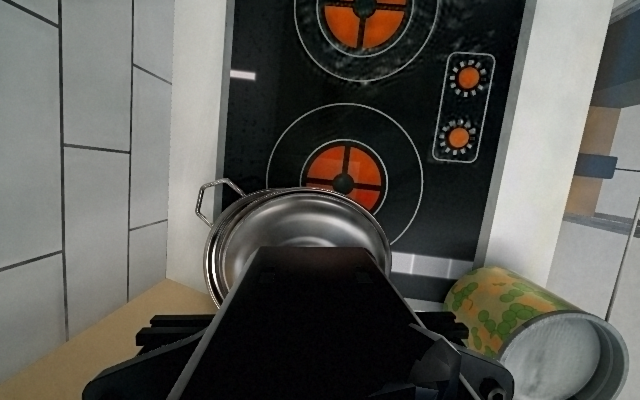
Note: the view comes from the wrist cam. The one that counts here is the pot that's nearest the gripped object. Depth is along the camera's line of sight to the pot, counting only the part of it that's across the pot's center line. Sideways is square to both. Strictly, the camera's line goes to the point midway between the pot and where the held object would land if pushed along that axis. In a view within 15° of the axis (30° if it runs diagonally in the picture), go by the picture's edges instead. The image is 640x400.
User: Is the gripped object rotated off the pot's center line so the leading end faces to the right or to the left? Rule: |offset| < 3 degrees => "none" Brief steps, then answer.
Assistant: Leading end at (306, 268)
10 mm back along its center line: (306, 280)
If it were straight, that would be at (303, 276)
The difference has a component of 4.1 px to the right
At about 2.05 px/mm, that's 4.1 / 2.05 = 2.0 mm
Its tail end leans asin(2.0 / 10) = 12° that way, so its leading end points to the left
So: Left
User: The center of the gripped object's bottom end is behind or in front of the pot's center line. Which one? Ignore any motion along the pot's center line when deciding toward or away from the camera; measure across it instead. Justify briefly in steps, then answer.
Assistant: Leading end at (306, 268), pot at (281, 270)
Gap along the axis ≈ 17.2 mm
Pushed straight in, it lands at (310, 257)
Its miss has a component of 23.5 px toward the viewer
Scale that way ≈ 1.59 px/mm
Offset = 23.5 / 1.59 = 14.8 mm
So: In front
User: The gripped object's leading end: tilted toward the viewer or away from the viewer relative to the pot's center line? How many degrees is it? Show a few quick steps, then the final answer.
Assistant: Leading end at (306, 268)
10 mm back along its center line: (306, 280)
If it were straight, that would be at (303, 276)
The difference has a component of 2.8 px away from the viewer
At about 1.93 px/mm, that's 2.8 / 1.93 = 1.5 mm
Its tail end leans asin(1.5 / 10) = 9° that way, so its leading end points toward the viewer
So: 9 degrees toward
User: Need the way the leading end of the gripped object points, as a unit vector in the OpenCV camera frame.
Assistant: [-0.05, -0.33, 0.94]
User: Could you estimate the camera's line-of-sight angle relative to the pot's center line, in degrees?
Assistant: 26
